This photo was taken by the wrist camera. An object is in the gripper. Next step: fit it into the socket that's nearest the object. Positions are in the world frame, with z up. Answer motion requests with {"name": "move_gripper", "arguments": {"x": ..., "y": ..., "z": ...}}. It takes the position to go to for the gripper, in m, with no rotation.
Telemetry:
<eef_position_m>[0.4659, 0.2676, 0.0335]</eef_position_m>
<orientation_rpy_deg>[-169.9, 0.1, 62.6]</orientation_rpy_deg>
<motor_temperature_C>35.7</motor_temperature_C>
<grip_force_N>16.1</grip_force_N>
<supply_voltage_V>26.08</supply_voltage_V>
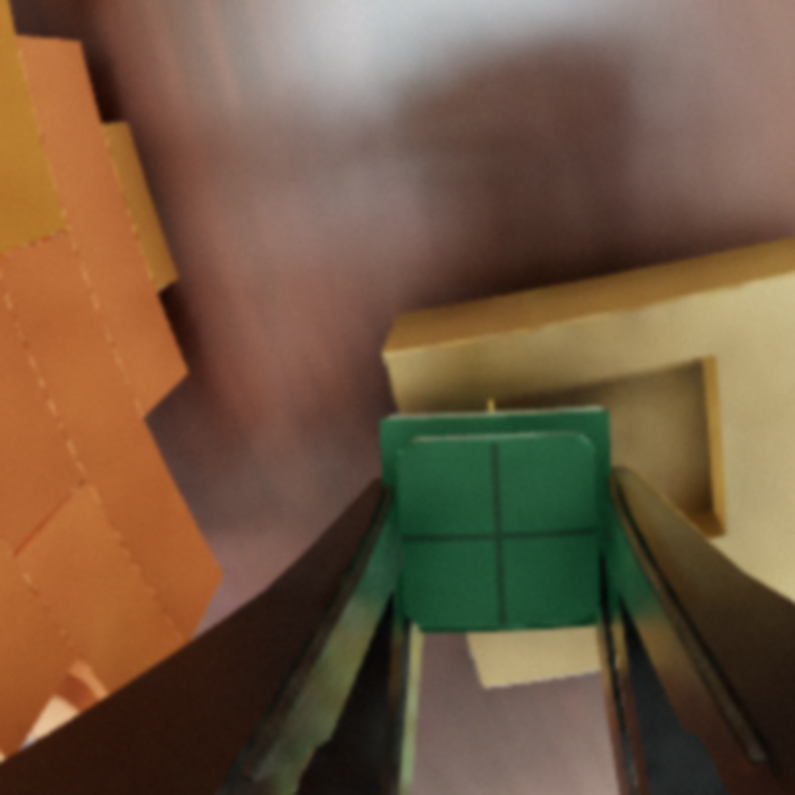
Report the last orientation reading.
[-169.9, 0.1, 62.6]

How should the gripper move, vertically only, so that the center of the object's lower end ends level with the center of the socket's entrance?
{"name": "move_gripper", "arguments": {"x": 0.4659, "y": 0.2676, "z": 0.0227}}
